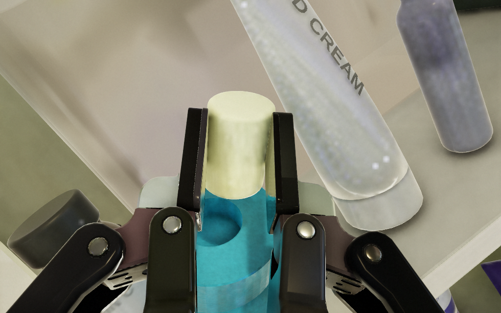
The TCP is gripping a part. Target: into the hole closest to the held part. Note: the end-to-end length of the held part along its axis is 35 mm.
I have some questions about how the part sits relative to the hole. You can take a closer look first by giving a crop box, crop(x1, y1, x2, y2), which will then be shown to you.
crop(150, 60, 390, 300)
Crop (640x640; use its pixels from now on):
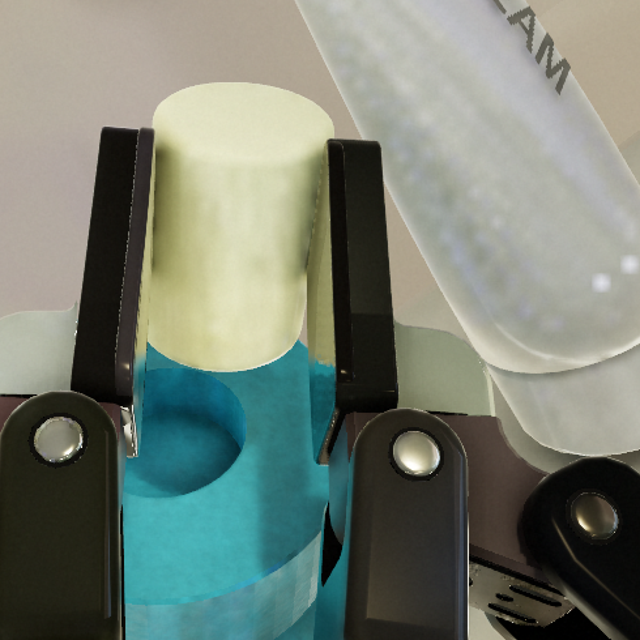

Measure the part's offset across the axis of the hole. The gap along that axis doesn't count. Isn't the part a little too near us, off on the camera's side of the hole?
Yes

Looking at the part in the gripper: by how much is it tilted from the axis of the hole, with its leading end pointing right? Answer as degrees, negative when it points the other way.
-5

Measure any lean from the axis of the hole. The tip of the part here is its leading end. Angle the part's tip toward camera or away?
away

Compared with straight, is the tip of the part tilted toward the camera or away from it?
The tip is tilted 10° toward the camera.
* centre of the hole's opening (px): (165, 429)
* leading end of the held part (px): (220, 324)
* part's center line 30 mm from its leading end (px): (236, 147)
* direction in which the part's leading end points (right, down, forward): [-0.10, 0.84, 0.53]
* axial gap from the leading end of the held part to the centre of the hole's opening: 27 mm
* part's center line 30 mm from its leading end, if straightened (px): (220, 168)
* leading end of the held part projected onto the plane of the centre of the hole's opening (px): (220, 433)
